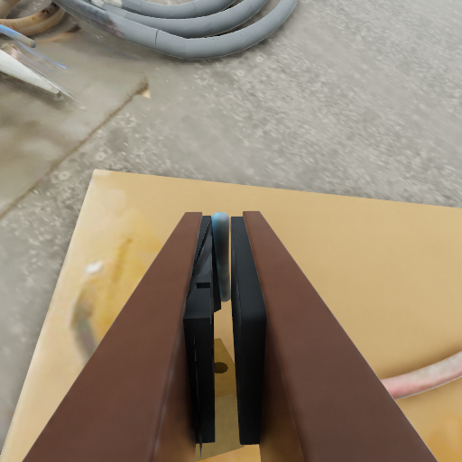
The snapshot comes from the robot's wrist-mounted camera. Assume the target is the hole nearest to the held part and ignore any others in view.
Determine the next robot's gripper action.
Swing the held part's tail end 5° to the right and 22° further from the camera, pivoting on its leading end. Shift the held part 1.8 mm further from the camera. Then push it straight in.
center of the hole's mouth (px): (219, 367)
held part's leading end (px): (224, 298)
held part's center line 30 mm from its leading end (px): (220, 214)
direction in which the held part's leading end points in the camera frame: [0.02, 0.85, 0.53]
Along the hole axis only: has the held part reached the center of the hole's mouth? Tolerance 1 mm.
no
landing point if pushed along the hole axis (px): (218, 371)
